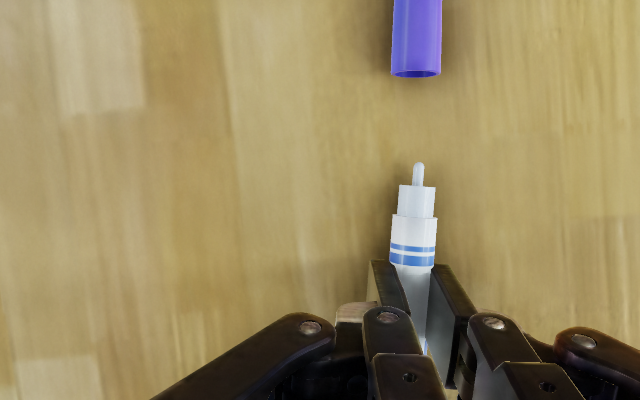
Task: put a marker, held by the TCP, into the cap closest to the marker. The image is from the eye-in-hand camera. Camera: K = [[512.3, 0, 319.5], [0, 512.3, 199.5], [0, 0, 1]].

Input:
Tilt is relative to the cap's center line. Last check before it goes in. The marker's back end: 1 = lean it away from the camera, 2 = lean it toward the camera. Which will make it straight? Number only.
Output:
1
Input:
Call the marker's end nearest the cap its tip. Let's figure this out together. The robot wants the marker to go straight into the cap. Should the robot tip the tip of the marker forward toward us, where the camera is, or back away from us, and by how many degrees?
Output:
Forward toward us, 2 degrees.
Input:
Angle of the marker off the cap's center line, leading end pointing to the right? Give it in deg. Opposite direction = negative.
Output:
3
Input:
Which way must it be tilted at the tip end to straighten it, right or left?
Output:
left
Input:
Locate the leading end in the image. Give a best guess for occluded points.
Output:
[419, 162]
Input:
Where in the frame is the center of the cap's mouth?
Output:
[415, 74]
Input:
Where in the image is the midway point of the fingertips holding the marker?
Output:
[406, 287]
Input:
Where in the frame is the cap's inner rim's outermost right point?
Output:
[436, 74]
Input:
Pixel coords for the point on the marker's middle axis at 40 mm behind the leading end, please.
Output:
[409, 286]
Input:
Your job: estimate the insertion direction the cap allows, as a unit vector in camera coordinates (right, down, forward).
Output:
[0.02, -1.00, -0.08]
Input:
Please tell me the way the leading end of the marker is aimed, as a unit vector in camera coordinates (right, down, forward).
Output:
[0.07, -1.00, -0.05]
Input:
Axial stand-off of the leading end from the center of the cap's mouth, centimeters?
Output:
2.69 cm
